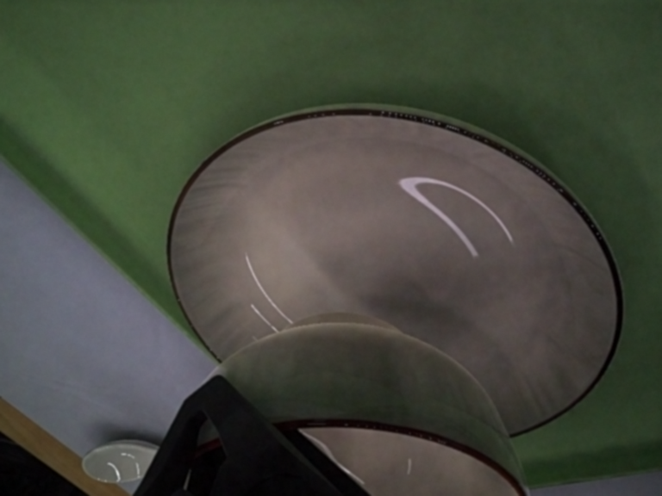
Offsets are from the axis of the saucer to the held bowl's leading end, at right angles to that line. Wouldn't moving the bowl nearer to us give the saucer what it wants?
Yes
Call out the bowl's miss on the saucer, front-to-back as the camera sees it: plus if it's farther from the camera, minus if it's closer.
+12.9 mm
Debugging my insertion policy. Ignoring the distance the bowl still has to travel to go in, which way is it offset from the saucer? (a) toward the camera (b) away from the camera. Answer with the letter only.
b
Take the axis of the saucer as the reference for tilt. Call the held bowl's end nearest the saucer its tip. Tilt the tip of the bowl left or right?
Right
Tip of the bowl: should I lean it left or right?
Right.
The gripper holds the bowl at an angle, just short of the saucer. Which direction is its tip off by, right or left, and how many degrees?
Left, 10 degrees
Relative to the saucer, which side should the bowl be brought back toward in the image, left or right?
Right
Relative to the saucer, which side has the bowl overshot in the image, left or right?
Left
